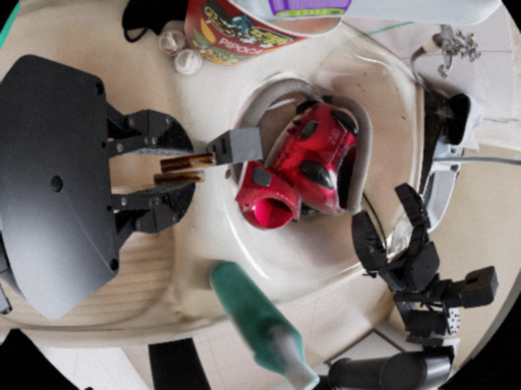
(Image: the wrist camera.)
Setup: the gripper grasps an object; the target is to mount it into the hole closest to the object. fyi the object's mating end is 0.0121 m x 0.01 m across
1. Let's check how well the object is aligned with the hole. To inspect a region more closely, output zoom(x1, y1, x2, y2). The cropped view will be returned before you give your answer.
zoom(120, 110, 230, 220)
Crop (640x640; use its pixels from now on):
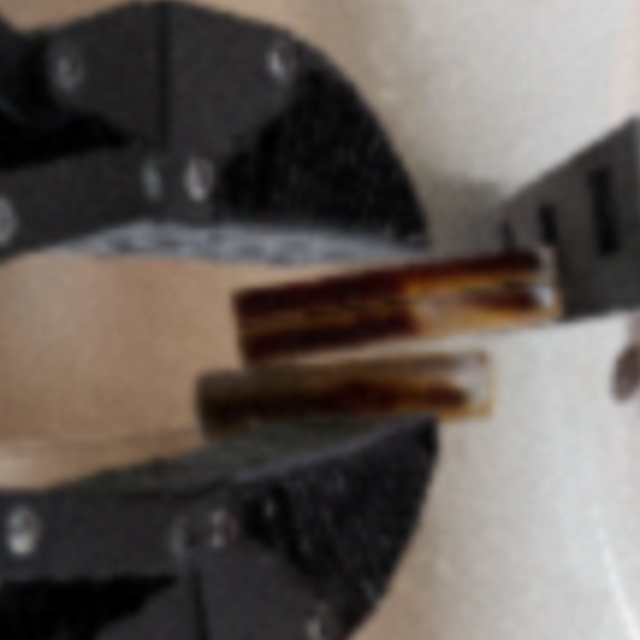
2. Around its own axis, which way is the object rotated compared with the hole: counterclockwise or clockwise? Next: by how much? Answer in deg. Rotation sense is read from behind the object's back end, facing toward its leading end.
Can't tell exactly from this view: somewhere between 2° clockwise and 38° counterclockwise. I'd look again from closer, or from another side.
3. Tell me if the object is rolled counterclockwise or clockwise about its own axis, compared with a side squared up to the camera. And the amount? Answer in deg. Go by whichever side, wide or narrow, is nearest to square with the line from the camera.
Unclear from this view: somewhere between 18° clockwise and 21° counterclockwise. I'd look again from closer, or from another side.
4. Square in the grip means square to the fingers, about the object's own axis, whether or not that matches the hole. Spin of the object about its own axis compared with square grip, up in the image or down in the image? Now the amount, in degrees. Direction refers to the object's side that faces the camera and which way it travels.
Hard to tell from this view: somewhere between 12° up and 28° down. A closer look or another angle would help.
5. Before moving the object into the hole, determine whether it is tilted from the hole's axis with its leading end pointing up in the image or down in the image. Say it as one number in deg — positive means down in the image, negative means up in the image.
1
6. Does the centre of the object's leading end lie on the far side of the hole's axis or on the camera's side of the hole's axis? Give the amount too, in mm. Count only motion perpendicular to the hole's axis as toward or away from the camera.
Can't tell exactly from this view: somewhere between 11 mm to the camera's side and 7 mm to the far side. A closer look or another angle would help.
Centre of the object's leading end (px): [552, 284]
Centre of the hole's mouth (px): [549, 236]
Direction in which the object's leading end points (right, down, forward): [0.90, -0.17, 0.41]
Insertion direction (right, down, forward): [0.89, -0.18, 0.41]
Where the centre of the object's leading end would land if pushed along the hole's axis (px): [566, 282]
